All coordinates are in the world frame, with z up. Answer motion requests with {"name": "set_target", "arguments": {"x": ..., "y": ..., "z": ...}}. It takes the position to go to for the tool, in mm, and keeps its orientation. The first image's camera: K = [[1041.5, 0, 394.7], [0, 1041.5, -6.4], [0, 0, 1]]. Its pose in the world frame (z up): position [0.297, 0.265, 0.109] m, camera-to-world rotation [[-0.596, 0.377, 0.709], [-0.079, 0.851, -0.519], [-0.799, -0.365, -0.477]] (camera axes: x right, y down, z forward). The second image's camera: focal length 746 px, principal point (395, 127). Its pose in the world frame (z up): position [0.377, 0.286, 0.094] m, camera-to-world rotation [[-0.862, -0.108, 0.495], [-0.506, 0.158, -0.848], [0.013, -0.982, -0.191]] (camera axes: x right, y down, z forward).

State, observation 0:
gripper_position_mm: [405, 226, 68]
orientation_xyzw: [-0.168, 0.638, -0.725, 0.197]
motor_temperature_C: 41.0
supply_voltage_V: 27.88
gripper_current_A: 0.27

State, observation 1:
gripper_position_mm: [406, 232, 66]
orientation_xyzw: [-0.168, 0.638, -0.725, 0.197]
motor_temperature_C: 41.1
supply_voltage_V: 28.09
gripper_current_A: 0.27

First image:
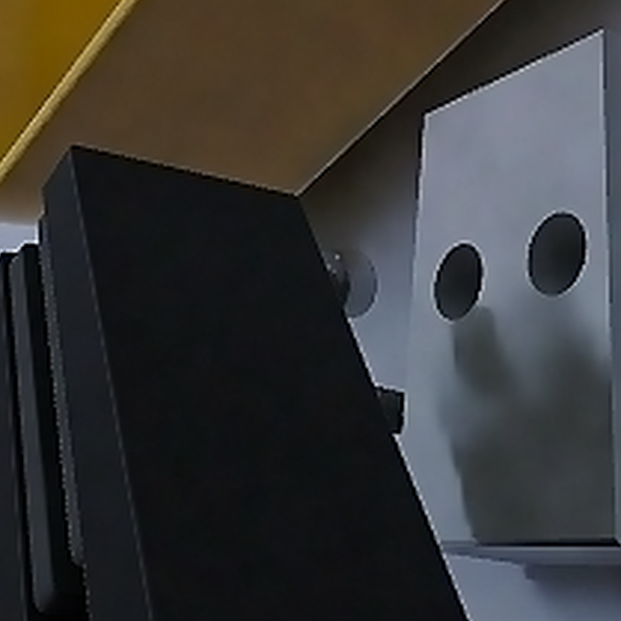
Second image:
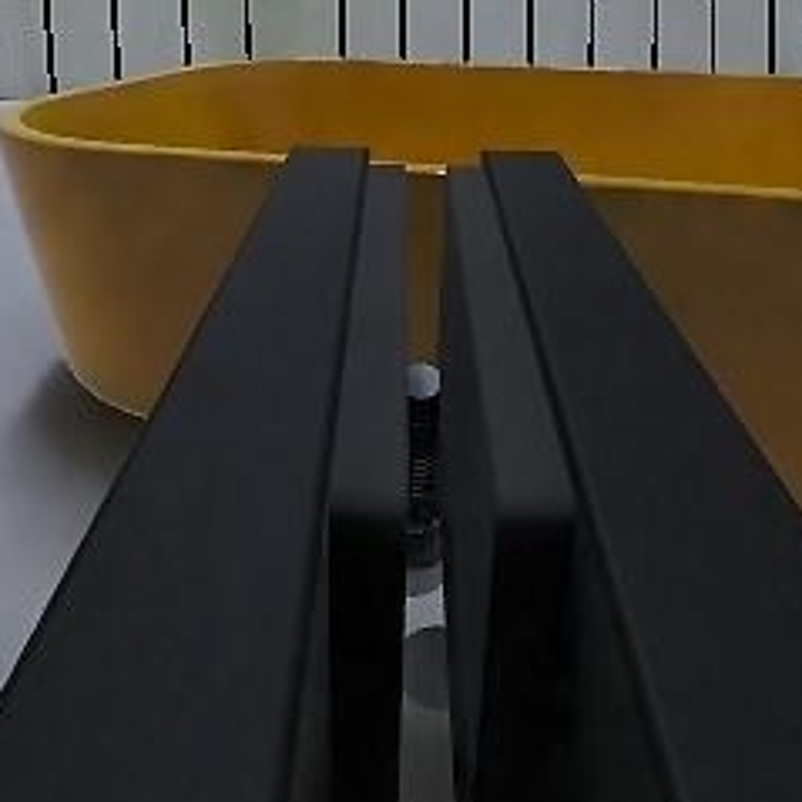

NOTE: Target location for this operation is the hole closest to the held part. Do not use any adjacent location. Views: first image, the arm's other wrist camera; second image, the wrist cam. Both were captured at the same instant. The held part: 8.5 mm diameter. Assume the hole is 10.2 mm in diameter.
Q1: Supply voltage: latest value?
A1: 28.09 V
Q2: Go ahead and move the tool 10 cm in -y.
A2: {"name": "set_target", "arguments": {"x": 406, "y": 132, "z": 66}}
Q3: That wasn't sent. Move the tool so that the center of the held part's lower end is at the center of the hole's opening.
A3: {"name": "set_target", "arguments": {"x": 404, "y": 229, "z": 51}}
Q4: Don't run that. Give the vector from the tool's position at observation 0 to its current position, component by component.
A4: [1, 6, -2]
